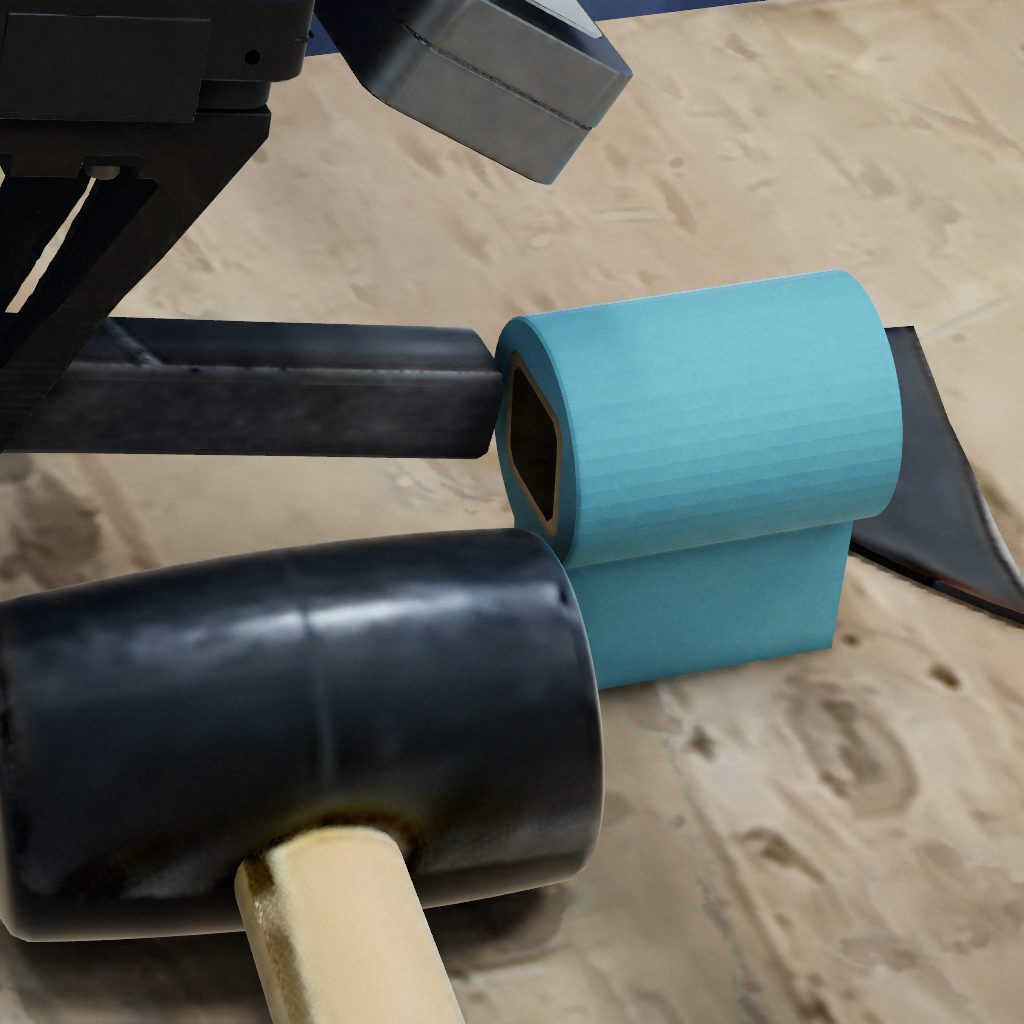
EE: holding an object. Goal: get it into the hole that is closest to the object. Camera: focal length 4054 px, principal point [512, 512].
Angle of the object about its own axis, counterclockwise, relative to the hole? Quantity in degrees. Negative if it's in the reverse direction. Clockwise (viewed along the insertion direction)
+1.5
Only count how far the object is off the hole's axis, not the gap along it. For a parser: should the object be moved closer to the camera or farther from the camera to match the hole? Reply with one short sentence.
It should be moved closer to the camera.
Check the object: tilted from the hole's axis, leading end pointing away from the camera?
yes
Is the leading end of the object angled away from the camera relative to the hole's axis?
yes
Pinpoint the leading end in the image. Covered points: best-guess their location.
[480, 393]
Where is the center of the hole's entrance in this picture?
[533, 444]
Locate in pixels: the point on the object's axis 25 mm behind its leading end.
[348, 391]
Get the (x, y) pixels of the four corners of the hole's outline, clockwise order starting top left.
[514, 358], [558, 430], [551, 530], [508, 456]
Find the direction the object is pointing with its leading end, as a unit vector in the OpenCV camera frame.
[0.91, 0.00, 0.40]
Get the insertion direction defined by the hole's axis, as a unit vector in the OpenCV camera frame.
[0.94, -0.16, 0.29]
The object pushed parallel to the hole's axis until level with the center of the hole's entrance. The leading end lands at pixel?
[507, 389]
